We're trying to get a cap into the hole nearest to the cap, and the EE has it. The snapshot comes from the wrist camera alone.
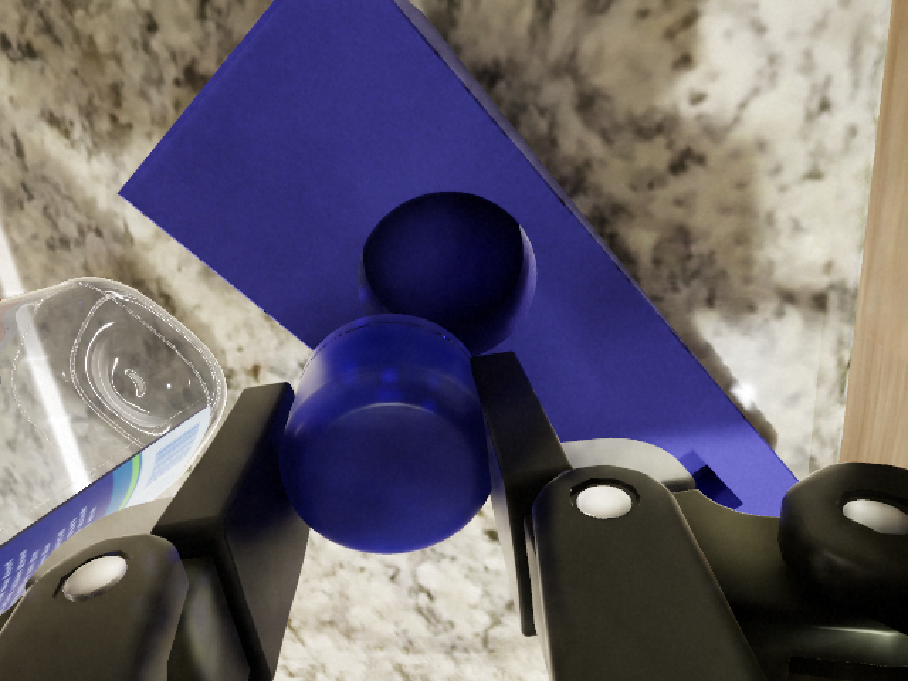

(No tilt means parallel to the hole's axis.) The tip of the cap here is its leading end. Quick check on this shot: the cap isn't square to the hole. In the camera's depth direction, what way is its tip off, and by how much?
Away from the camera, 4°

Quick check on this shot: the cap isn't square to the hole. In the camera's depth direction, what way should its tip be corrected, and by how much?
Toward the camera, 4°

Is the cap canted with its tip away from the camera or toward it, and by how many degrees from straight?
Tip away from the camera, 4°

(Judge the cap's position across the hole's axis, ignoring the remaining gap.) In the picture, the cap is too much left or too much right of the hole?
Too much left

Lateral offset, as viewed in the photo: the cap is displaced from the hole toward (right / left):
Left

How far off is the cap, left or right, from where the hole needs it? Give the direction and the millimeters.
10.4 mm left

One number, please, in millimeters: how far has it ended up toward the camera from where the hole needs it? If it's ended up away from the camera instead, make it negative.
-15.6 mm

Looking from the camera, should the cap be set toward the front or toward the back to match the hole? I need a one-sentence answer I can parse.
It should be set toward the front.
